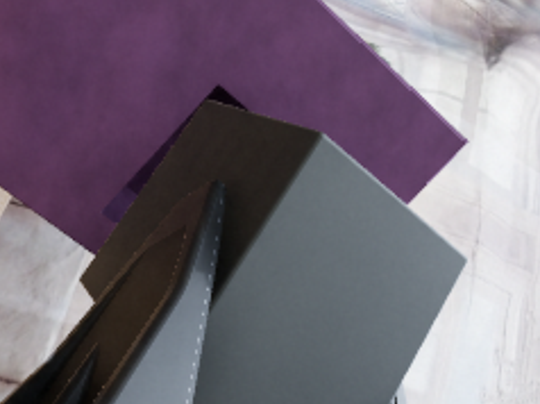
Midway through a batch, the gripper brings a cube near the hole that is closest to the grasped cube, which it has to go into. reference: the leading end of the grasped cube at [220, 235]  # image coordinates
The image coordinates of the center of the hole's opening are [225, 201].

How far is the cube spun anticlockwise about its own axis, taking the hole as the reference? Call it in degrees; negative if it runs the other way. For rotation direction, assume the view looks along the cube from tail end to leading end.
1.8

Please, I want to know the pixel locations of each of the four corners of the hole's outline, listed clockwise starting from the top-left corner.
[218, 83], [343, 192], [231, 310], [100, 212]

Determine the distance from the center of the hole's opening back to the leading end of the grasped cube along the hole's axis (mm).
33.4

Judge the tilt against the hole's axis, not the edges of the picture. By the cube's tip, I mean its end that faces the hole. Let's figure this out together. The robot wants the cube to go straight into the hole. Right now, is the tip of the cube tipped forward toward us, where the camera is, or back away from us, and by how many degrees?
Back away from us, 4.0 degrees.

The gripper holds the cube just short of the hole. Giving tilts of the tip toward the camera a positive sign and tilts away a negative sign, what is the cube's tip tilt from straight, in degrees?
-4.0°

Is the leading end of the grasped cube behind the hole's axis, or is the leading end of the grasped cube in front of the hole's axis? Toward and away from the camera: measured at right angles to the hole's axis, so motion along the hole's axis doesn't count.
in front

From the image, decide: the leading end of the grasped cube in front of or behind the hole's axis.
in front

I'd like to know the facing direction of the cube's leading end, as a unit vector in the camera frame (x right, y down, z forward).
[-0.53, -0.10, 0.84]

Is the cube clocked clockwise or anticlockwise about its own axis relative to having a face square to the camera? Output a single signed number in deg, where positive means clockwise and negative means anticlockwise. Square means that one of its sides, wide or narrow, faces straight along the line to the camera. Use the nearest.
-0.9

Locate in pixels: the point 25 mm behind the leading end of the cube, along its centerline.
[267, 268]

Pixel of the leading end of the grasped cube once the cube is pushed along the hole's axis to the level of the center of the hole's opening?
[216, 188]

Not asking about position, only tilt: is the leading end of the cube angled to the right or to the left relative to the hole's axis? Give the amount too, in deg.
23.9 degrees left

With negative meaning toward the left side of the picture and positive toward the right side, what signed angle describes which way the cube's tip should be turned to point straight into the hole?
+23.9°
